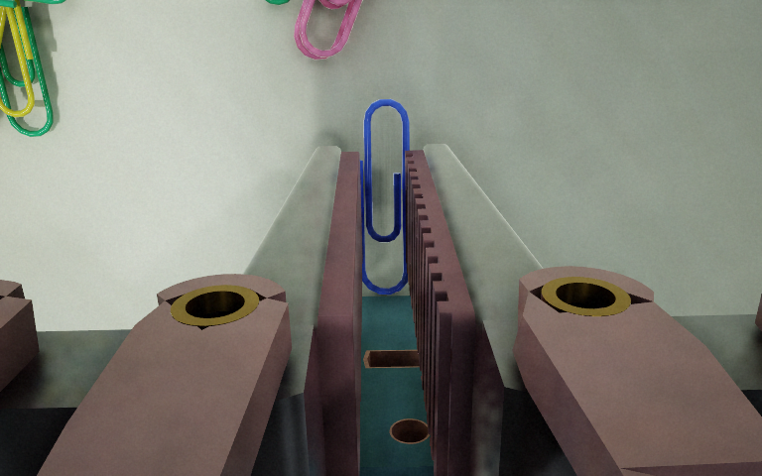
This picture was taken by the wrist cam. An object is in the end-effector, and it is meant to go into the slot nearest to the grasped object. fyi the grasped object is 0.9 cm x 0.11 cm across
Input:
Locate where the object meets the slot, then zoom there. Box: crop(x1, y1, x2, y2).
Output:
crop(240, 150, 540, 450)
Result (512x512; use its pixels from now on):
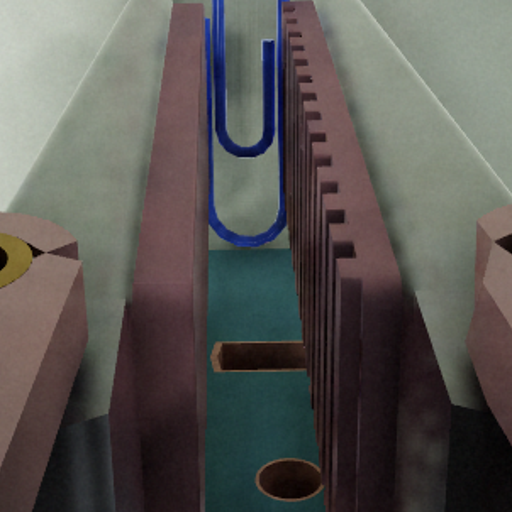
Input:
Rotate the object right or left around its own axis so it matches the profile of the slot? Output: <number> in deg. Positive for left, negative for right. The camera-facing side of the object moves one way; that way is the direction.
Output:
-9
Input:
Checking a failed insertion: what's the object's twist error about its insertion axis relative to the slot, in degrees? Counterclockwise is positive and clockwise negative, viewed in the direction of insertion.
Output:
-9°
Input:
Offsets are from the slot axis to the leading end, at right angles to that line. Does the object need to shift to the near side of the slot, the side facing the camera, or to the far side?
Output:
near
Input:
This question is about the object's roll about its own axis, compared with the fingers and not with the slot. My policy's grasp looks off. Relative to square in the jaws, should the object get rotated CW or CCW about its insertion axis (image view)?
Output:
CCW
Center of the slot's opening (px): (282, 355)
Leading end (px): (247, 246)
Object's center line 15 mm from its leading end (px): (244, 104)
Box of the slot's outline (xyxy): [216, 341, 349, 370]
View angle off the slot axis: 60 degrees
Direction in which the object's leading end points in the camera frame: [0.02, 0.96, 0.28]
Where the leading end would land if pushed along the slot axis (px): (249, 343)
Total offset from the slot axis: 4.3 mm
